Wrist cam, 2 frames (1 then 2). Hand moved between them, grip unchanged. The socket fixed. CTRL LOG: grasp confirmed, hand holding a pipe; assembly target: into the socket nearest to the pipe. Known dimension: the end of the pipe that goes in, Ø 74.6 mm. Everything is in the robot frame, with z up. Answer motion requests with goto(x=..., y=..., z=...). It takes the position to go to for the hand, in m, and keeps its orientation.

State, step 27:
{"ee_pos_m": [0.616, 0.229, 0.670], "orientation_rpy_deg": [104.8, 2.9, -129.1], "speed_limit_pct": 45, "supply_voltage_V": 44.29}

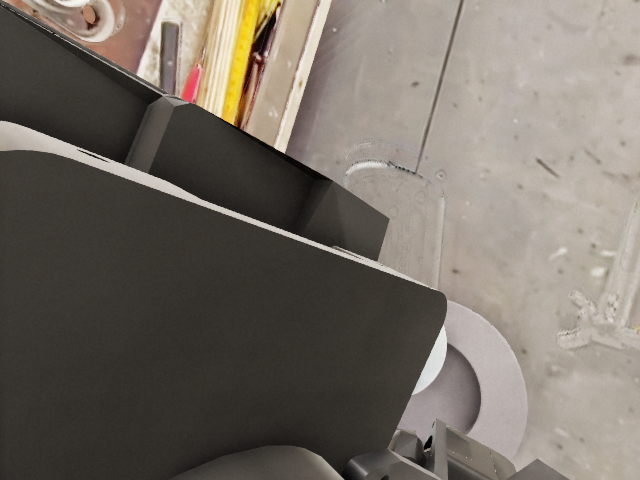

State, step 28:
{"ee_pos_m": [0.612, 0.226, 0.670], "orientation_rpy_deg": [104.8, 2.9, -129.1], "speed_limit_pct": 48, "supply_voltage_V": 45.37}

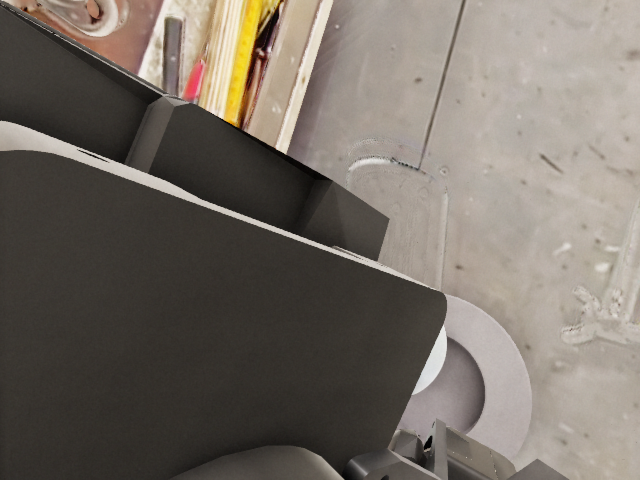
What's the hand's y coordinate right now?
0.226 m

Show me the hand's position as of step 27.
[0.616, 0.229, 0.670]

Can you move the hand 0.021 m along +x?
goto(x=0.633, y=0.226, z=0.670)
